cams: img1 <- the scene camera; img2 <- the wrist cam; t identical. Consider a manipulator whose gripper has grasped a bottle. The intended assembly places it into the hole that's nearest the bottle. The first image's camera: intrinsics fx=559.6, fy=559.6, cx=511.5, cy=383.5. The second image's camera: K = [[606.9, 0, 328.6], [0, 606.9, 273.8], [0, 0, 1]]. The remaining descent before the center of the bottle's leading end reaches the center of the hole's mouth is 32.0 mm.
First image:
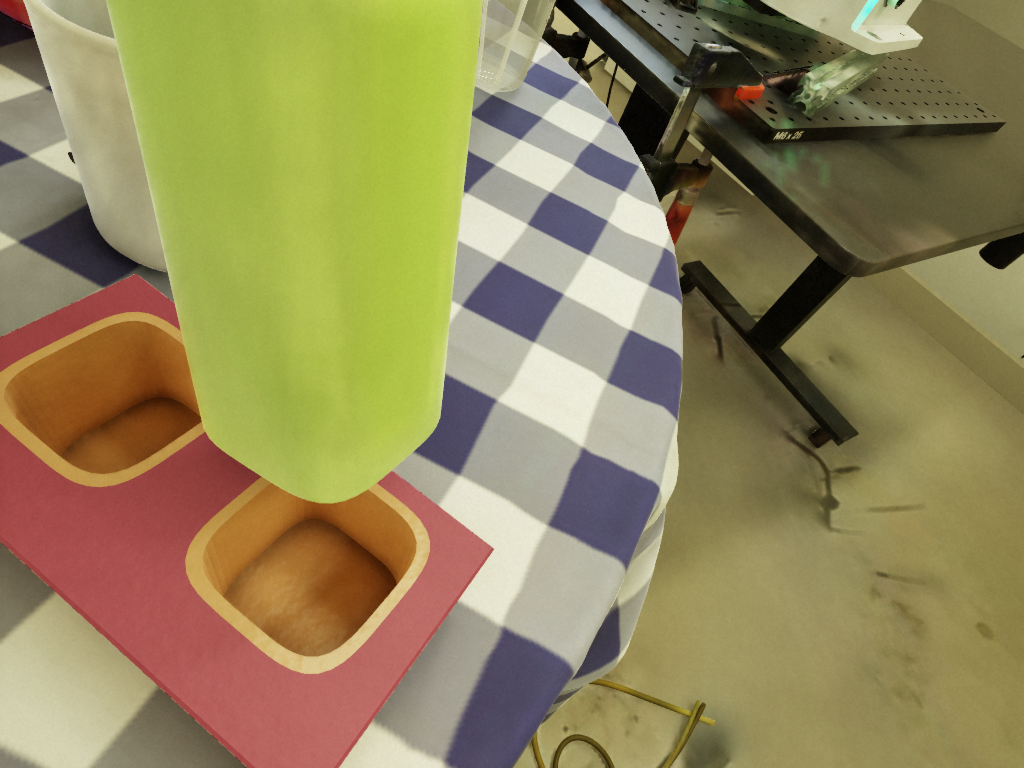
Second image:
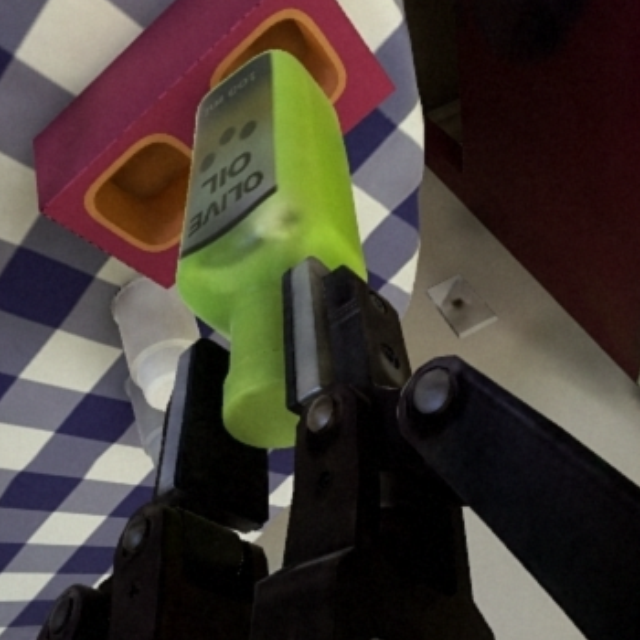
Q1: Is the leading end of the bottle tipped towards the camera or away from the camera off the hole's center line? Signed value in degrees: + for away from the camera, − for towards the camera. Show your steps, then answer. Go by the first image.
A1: If it were straight, the bottle would be seen about 32° from end-on
It's seen about 47° from end-on
Its tail end leans 47 - 32 = 15° away from the camera, so its leading end points towards the camera
Answer: -15
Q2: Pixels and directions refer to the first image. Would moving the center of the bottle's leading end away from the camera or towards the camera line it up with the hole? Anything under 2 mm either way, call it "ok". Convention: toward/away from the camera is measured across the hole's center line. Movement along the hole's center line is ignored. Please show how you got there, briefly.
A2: The first image: leading end at x=328, y=423, hole at x=316, y=549
The second image: leading end at x=268, y=116, hole at x=281, y=83
Let g be the gap along the axis, d the offset away from the first image's camera, and s the offset to the right in the first image
s ≈ 1.2 mm
In the first image it looks 25.9 mm out along the axis: 0.35 g + 0.94 d - 0.01 s = 25.9
In the second image it looks 5.5 mm out along the axis: 0.5 g - 0.62 d - 0.6 s = 5.5
Solving: g = 31.9 mm, d = 15.7 mm
Answer: Towards
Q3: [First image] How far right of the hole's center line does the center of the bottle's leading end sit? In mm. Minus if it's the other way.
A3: 1.2
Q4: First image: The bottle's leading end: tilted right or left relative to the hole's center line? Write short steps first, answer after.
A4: Leading end at x=328, y=423
50 mm back along its center line: x=318, y=195
If it were straight, that would be at x=340, y=241
The difference has a component of 25.5 px left
At about 6.89 px/mm, that's 25.5 / 6.89 = 3.7 mm
Its tail end leans asin(3.7 / 50) = 4° that way, so its leading end points right
Answer: Right
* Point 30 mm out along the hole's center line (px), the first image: x=318, y=494
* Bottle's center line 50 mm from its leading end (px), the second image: x=277, y=205
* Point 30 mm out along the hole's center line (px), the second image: x=308, y=118
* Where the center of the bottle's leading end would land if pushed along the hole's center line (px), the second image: x=242, y=77
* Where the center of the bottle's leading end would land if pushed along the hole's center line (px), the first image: x=324, y=489
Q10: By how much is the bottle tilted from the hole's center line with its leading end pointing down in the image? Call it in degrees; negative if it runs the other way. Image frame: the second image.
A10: -1
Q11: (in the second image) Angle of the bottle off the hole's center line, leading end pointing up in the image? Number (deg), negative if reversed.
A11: 1
